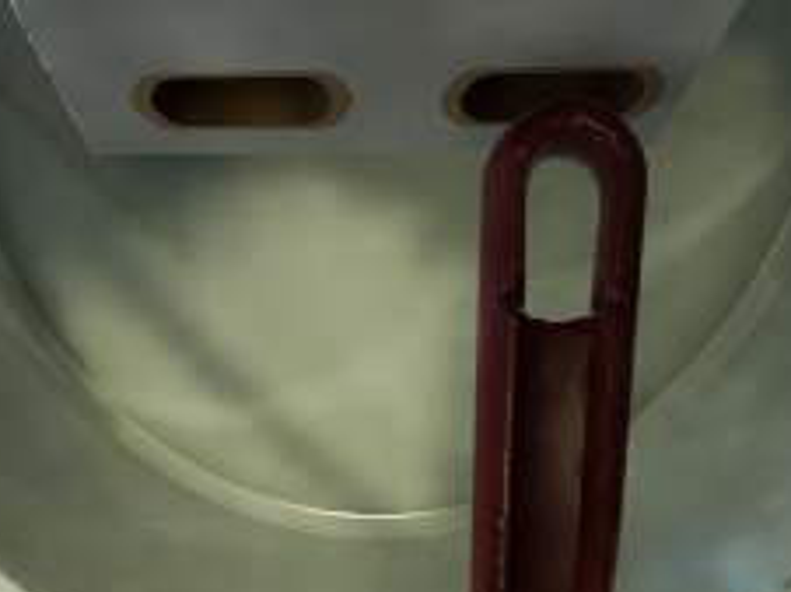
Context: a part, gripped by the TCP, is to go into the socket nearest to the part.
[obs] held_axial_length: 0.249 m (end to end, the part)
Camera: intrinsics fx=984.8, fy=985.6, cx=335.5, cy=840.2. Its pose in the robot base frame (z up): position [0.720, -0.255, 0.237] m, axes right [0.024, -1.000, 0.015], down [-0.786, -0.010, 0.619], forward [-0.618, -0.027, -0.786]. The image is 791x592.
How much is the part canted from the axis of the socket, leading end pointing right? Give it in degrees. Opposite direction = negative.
1

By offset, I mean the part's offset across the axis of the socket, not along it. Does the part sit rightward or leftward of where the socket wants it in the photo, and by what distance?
Rightward, 2.1 mm

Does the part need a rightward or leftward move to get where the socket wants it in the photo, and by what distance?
Leftward, 2.1 mm

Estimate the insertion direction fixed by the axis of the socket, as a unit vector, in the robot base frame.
[0.90, 0.02, -0.44]

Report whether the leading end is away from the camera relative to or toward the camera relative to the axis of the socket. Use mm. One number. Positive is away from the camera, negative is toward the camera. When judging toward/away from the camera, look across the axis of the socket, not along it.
-4.4

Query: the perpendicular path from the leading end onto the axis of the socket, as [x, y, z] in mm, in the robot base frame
[-2.1, 1.1, -4.3]

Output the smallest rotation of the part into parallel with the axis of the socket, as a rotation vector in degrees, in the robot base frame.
[1, 1, 1]
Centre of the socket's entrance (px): (551, 97)
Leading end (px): (568, 101)
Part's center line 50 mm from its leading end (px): (543, 534)
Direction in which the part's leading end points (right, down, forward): [0.01, -0.97, -0.23]
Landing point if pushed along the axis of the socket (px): (569, 76)
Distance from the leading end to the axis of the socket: 4.9 mm
